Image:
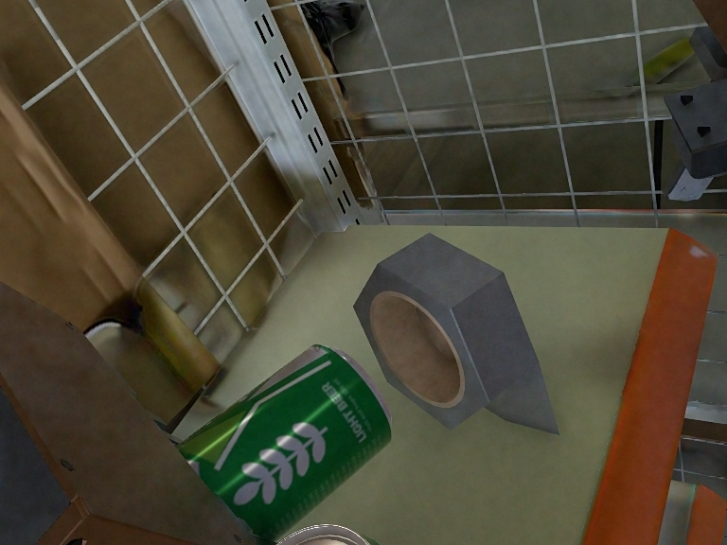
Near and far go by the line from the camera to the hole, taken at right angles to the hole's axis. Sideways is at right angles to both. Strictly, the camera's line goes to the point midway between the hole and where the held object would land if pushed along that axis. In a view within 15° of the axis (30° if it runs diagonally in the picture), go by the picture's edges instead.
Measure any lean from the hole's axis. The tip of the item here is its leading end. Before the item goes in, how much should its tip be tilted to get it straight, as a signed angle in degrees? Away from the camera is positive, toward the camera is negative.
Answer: +5°
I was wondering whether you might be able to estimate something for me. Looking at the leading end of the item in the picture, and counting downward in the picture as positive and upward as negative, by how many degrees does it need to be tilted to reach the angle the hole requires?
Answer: +3°
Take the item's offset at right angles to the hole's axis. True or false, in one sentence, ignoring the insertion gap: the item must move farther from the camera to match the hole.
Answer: False, it must not move farther from the camera.
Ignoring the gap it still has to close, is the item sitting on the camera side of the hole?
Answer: No
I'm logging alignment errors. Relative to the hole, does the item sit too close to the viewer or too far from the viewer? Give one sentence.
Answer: It sits too far from the viewer.
